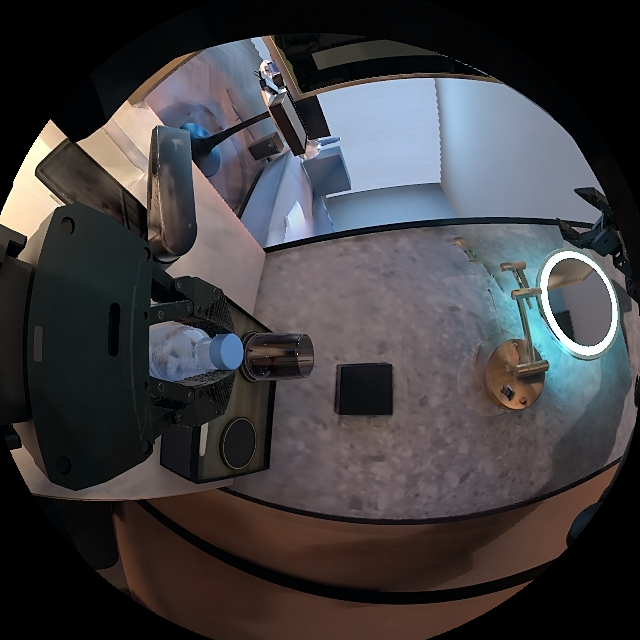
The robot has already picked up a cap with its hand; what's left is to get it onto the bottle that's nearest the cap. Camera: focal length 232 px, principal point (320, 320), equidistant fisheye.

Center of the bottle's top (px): (215, 354)
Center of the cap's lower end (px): (221, 351)
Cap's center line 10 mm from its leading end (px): (229, 351)
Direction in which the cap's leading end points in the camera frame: [-0.95, 0.08, 0.31]
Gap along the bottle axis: 6.6 mm
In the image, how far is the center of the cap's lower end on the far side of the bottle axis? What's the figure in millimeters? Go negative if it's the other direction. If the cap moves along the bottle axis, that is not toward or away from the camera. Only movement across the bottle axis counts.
0.1
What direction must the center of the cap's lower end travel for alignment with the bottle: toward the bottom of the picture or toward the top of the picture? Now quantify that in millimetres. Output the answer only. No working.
Down, 2.5 mm
